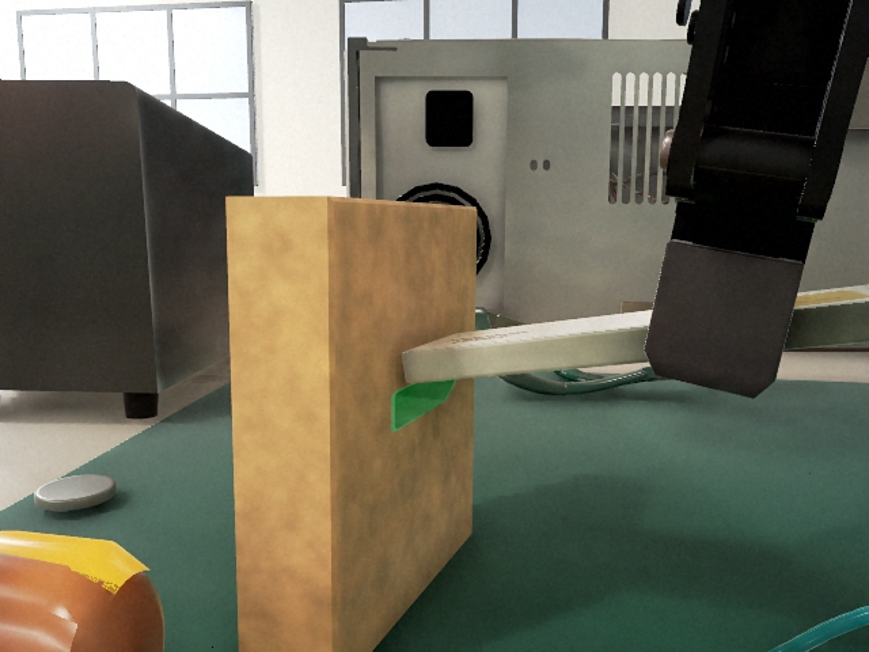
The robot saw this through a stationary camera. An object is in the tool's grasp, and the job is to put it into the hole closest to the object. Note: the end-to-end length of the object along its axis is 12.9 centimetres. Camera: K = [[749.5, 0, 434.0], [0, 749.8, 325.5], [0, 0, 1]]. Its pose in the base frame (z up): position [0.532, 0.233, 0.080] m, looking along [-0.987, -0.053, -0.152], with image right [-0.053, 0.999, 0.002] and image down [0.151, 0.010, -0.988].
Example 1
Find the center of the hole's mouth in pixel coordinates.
(427, 394)

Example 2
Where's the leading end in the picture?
(436, 355)

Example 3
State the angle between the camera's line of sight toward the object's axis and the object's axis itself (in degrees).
65°

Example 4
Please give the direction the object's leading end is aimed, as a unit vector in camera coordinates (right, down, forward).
[-0.90, 0.11, 0.41]

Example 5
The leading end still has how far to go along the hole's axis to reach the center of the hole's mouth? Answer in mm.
2.5 mm

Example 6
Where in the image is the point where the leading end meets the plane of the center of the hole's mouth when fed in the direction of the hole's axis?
(424, 354)

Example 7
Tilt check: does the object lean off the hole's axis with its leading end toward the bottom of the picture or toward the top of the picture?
Down

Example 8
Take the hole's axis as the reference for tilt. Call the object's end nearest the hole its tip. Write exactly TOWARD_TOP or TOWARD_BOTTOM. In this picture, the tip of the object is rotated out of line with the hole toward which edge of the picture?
TOWARD_BOTTOM

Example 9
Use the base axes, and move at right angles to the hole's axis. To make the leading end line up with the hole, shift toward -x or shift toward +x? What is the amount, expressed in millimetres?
-x, 1.5 mm

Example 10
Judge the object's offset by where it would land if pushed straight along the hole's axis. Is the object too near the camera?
Yes

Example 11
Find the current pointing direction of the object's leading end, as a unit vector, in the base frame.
[-0.34, -0.92, -0.18]

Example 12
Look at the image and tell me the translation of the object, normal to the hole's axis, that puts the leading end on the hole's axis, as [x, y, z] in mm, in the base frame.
[-1.5, 0.5, -8.5]

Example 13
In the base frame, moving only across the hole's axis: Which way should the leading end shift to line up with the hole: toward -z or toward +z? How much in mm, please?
-z, 8.5 mm

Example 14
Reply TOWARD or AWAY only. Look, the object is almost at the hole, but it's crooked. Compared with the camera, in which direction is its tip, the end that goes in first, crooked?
AWAY

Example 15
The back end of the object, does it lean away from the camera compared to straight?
No

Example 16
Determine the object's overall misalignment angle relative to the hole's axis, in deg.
10°
